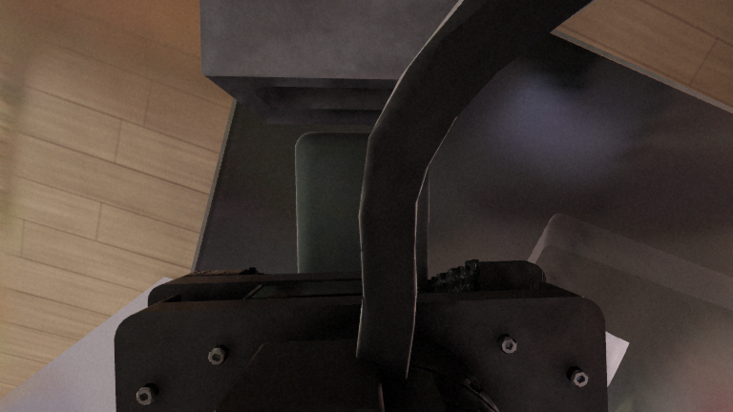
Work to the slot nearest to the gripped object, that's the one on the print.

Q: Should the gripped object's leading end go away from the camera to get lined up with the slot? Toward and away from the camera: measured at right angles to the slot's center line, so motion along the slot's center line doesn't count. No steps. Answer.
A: no
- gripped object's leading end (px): [362, 133]
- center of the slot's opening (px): [334, 99]
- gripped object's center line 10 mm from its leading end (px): [362, 153]
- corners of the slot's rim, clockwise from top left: [246, 86], [415, 89], [402, 110], [269, 108]
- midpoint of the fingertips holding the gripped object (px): [363, 298]
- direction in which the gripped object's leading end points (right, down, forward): [0.00, -1.00, -0.08]
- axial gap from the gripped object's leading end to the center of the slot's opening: 1.4 cm
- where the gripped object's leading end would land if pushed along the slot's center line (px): [362, 106]
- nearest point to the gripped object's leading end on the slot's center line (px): [334, 129]
